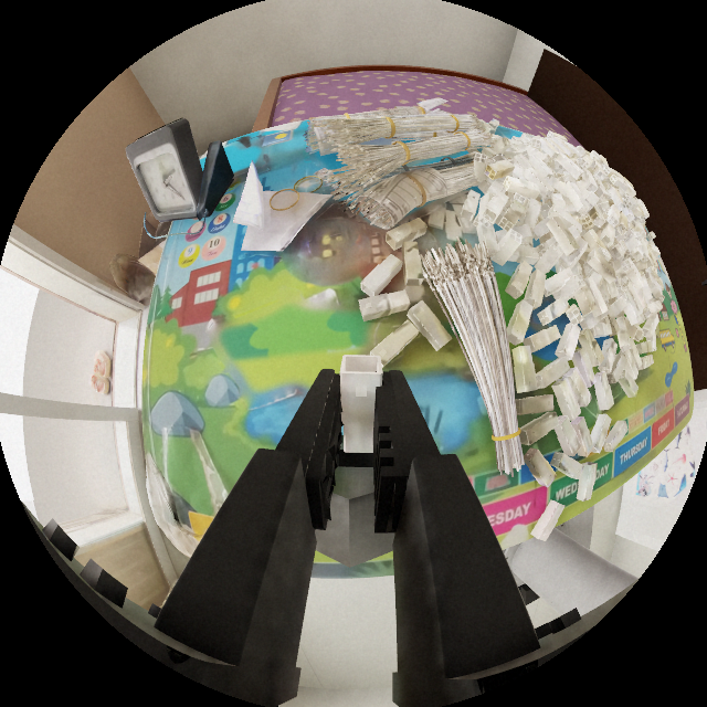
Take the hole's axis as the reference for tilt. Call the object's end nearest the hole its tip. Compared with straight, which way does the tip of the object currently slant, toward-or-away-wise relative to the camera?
Away from the camera
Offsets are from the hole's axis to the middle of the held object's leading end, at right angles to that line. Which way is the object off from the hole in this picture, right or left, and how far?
Right, 1.5 mm
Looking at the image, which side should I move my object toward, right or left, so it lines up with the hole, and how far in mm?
Left, 1.5 mm
